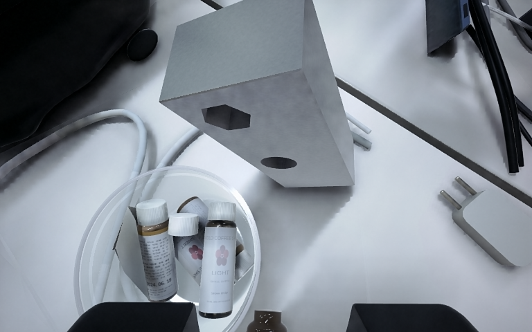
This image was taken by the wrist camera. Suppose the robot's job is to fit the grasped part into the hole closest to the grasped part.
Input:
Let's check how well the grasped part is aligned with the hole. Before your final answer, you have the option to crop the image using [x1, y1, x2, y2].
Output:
[140, 72, 400, 332]
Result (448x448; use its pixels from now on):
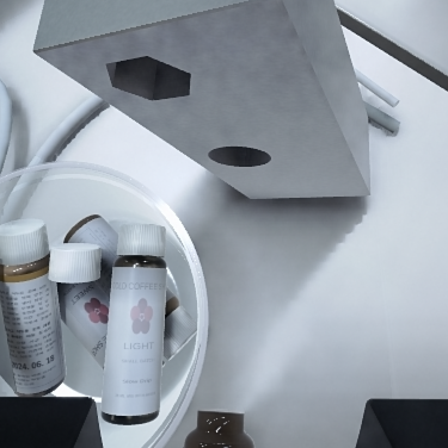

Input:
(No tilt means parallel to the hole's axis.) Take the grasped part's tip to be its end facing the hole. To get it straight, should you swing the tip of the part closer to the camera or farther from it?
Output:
closer

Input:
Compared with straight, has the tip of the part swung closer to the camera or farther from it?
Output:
farther

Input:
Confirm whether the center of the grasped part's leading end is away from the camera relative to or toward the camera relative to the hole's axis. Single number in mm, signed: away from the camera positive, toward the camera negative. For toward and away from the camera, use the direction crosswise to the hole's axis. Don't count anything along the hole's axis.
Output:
6

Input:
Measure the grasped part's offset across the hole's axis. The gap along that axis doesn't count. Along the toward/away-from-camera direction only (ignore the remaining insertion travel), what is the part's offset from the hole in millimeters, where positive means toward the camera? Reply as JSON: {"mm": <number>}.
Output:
{"mm": -6}

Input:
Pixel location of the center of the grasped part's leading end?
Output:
[221, 411]

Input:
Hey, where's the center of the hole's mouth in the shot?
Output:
[239, 157]

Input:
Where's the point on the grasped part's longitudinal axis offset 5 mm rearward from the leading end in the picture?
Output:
[220, 428]

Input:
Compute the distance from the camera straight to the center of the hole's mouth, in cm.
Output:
16.9 cm

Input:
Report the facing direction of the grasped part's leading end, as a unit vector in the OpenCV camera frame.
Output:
[0.06, -0.92, 0.39]

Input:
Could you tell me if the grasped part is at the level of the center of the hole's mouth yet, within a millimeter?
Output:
no

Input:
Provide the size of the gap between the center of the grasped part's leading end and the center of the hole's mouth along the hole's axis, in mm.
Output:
90

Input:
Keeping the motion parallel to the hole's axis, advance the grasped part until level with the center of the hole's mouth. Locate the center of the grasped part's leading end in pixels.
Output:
[237, 162]
